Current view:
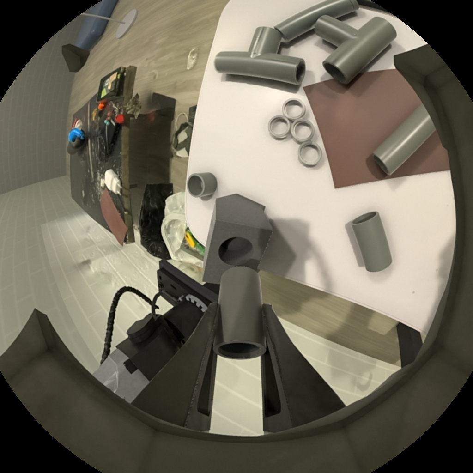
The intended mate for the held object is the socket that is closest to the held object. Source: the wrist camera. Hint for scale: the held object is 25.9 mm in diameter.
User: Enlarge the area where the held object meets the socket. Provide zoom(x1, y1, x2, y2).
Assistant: zoom(140, 180, 350, 390)
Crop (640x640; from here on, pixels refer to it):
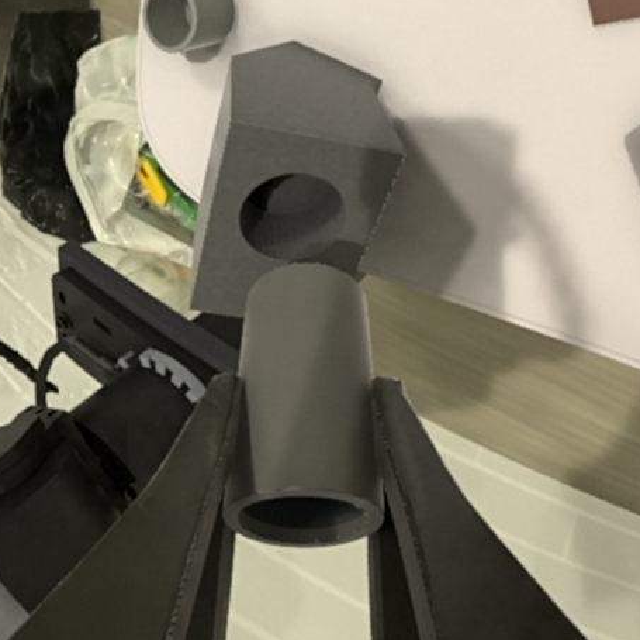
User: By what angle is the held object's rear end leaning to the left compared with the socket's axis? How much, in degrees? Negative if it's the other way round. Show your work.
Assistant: Leading end at [306, 305]
50 mm back along its center line: [303, 521]
If it were straight, that would be at [340, 519]
The difference has a component of 36.5 px to the left
At about 6.23 px/mm, that's 36.5 / 6.23 = 5.9 mm
Its rear end leans asin(5.9 / 50) = 7° that way, so its leading end points to the right
Answer: 7
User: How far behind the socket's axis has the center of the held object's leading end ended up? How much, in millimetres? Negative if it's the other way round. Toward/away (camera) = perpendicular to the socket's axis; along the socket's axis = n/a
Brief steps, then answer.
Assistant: Leading end at [306, 305], socket at [293, 219]
Gap along the axis ≈ 29.3 mm
Pushed straight in, it lands at [293, 224]
Its miss has a component of 5.5 px away from the viewer
Scale that way ≈ 3.09 px/mm
Offset = 5.5 / 3.09 = 1.8 mm
Answer: 1.8
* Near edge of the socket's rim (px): [286, 173]
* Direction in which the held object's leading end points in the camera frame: [0.02, -0.54, 0.84]
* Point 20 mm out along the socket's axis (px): [301, 271]
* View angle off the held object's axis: 46°
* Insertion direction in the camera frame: [-0.09, -0.53, 0.84]
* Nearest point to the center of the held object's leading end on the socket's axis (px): [305, 300]
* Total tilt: 7°
